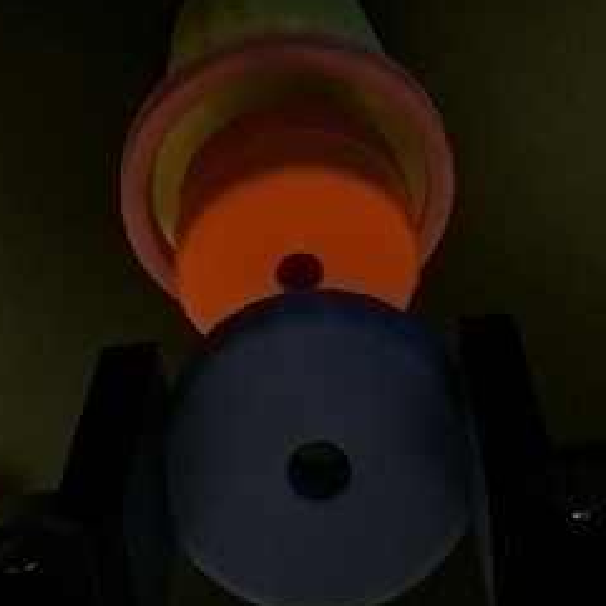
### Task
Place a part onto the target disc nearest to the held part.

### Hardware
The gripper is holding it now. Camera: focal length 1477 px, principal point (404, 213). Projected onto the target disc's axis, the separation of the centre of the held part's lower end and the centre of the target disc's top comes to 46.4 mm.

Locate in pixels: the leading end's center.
(320, 433)
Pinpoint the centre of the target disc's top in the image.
(300, 273)
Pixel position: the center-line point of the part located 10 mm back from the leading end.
(319, 467)
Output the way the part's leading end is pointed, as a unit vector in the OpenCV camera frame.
[-0.05, -0.23, 0.97]
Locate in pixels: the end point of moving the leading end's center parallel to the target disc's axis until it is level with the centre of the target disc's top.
(288, 224)
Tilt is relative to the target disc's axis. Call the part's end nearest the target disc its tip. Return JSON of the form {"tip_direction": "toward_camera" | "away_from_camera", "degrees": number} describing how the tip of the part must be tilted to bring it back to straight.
{"tip_direction": "toward_camera", "degrees": 19.4}
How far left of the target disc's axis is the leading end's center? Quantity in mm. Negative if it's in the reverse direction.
+0.7
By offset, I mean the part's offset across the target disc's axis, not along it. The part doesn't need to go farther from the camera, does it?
Yes, it does.
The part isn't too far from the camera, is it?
No, it isn't.
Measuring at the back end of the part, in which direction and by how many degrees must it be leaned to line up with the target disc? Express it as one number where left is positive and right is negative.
-3.8°
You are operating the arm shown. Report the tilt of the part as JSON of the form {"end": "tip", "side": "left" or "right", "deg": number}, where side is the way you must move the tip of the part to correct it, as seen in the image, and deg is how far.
{"end": "tip", "side": "left", "deg": 3.8}
